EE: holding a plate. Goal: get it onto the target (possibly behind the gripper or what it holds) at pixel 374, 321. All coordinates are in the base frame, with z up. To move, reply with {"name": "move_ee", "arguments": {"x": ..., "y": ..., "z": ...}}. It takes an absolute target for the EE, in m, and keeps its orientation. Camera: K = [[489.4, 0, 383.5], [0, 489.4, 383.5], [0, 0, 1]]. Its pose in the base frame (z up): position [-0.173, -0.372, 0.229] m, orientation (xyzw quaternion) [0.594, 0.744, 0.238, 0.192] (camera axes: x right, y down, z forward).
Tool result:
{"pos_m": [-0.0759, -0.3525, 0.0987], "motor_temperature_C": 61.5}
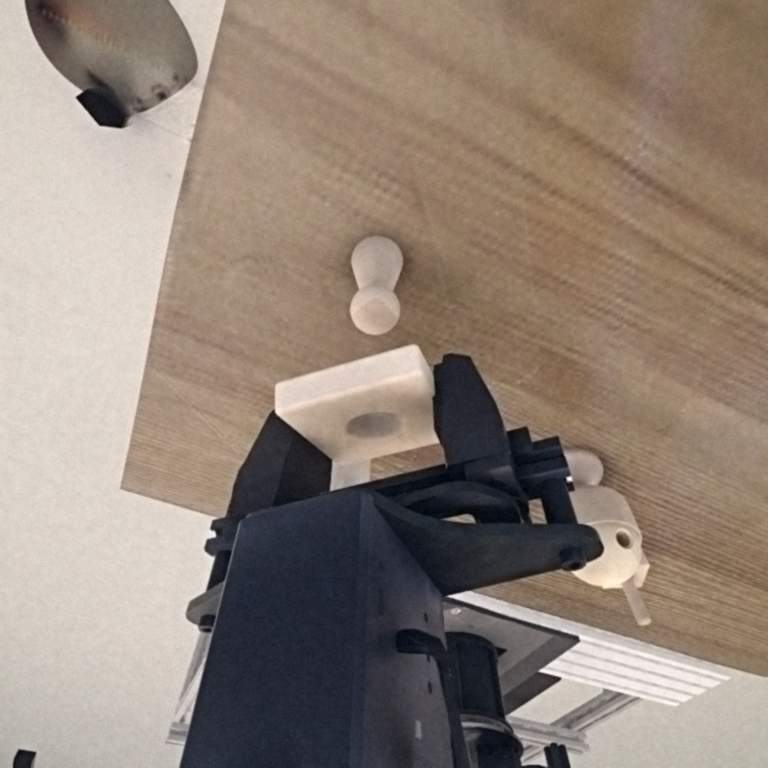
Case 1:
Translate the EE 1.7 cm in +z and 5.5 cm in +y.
{"name": "move_ee", "arguments": {"x": -0.0759, "y": -0.2975, "z": 0.1157}}
